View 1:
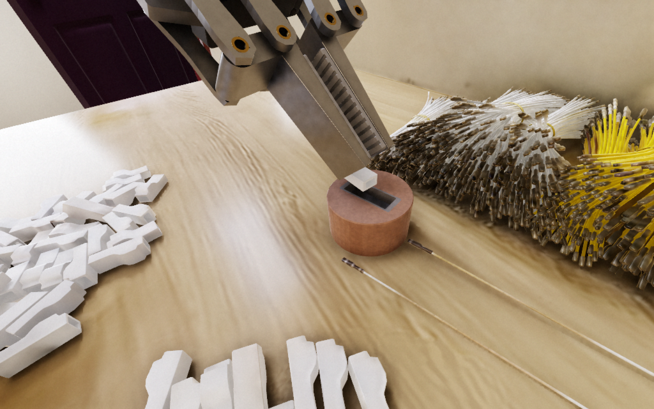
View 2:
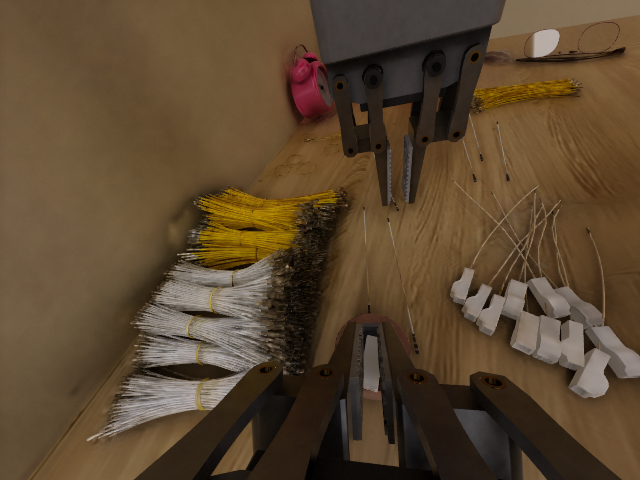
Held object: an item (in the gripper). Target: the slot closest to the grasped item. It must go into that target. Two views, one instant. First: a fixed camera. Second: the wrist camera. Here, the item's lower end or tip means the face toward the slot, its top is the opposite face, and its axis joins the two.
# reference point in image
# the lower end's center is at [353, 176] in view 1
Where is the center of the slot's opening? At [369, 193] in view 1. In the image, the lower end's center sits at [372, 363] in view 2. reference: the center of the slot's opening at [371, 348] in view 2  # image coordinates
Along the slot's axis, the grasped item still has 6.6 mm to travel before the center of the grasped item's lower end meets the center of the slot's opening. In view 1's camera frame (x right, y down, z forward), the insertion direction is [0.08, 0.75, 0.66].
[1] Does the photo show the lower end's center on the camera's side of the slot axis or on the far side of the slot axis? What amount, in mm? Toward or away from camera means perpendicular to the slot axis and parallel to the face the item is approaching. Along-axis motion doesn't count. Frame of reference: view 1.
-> far side, 6.4 mm
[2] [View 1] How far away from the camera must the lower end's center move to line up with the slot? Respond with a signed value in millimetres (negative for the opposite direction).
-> -6.4
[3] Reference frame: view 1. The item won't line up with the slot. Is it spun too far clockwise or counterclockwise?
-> It's spun 12° too far clockwise.
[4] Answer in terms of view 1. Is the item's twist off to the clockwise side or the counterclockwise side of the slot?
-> clockwise
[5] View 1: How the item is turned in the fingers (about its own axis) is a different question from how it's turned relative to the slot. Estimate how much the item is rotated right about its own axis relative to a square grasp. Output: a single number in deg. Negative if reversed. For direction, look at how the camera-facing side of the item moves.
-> -12
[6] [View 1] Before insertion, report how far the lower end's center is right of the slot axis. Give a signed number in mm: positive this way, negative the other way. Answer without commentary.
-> -8.3
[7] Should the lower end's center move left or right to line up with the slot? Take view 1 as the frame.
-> right
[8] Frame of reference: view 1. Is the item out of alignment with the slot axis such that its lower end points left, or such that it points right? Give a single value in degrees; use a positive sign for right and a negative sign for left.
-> 1
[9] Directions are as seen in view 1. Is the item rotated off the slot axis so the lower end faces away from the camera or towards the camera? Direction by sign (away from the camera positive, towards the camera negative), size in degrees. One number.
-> 1
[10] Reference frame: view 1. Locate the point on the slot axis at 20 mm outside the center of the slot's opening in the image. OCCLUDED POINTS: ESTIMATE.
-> [370, 162]
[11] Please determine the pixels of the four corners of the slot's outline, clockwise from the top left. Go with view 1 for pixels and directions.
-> [343, 188], [355, 179], [396, 198], [385, 209]
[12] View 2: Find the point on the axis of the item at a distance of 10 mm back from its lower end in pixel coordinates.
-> [371, 358]
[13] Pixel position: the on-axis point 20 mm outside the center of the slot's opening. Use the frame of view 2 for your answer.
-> [370, 336]
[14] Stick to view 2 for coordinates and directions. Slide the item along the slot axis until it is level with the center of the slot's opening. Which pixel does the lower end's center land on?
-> [372, 367]
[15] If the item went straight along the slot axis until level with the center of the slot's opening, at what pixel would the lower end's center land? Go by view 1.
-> [354, 186]
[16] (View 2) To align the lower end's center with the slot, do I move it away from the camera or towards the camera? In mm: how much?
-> away, 10.4 mm
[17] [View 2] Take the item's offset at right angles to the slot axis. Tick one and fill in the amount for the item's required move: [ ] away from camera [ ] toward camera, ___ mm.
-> Away from camera, 10.4 mm
